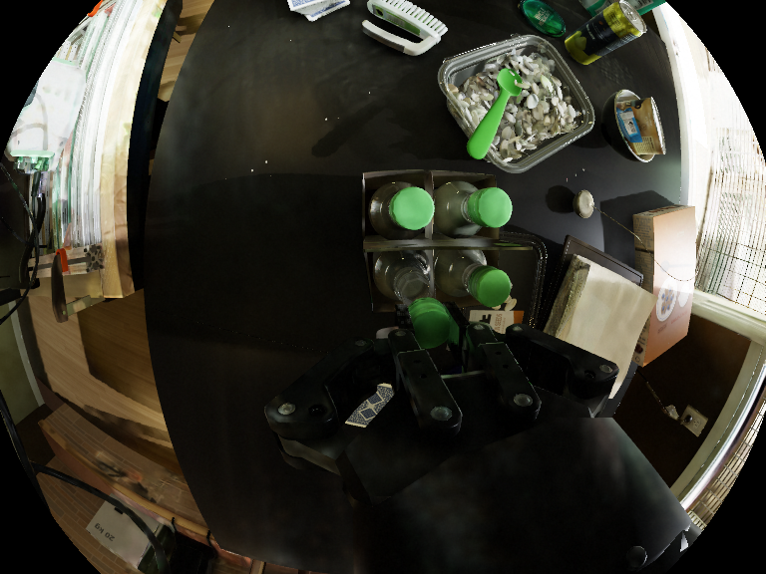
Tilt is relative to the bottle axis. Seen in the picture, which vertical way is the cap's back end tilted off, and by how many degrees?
Down, 9.1°
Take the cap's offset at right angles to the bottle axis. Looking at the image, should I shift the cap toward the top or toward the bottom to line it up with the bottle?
Shift it toward the top of the image.
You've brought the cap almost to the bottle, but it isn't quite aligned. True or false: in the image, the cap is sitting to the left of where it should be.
False
